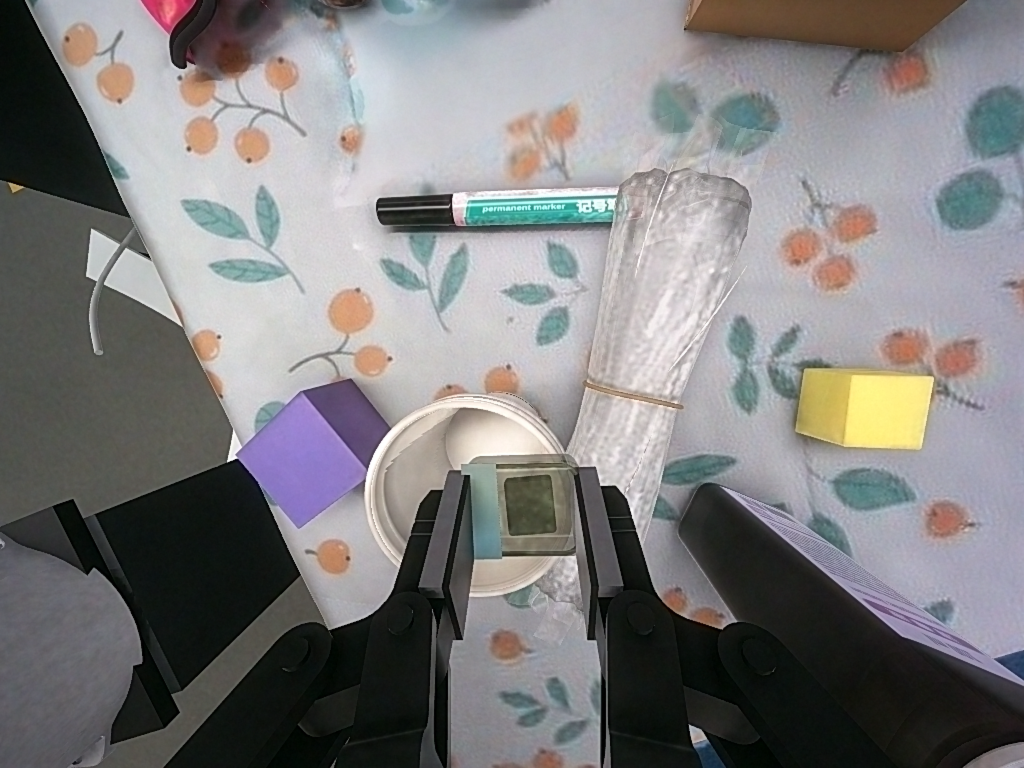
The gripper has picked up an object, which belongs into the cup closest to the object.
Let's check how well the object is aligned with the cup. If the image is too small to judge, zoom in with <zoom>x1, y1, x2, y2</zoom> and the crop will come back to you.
<zoom>210, 148, 830, 768</zoom>
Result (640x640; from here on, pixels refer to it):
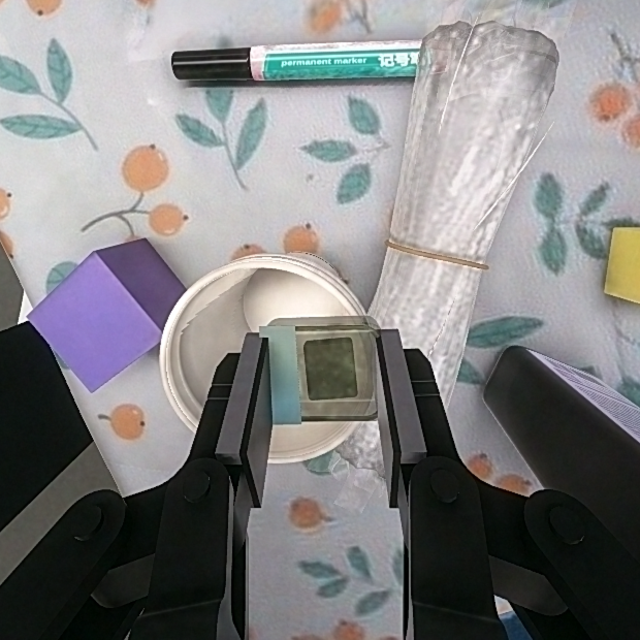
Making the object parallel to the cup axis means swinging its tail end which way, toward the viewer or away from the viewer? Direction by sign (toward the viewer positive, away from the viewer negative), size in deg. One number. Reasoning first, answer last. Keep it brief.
If it were straight, the object would be seen about 23° from end-on
It's seen about 18° from end-on
Its tail end leans 23 - 18 = 5° toward the viewer, so its leading end points away from the viewer
So: -5
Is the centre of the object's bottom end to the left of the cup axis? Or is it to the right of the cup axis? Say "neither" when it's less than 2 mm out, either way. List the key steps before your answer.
Leading end at (324, 358), cup at (265, 367)
Gap along the axis ≈ 12.7 mm
Pushed straight in, it lands at (326, 343)
Its miss has a component of 51.4 px to the right
Scale that way ≈ 2.91 px/mm
Offset = 51.4 / 2.91 = 17.7 mm
So: Right
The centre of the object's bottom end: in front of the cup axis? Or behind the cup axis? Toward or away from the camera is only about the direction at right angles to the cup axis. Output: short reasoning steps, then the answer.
Leading end at (324, 358), cup at (265, 367)
Gap along the axis ≈ 12.7 mm
Pushed straight in, it lands at (326, 343)
Its miss has a component of 40.7 px toward the viewer
Scale that way ≈ 2.77 px/mm
Offset = 40.7 / 2.77 = 14.7 mm
So: In front
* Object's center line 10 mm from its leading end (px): (323, 369)
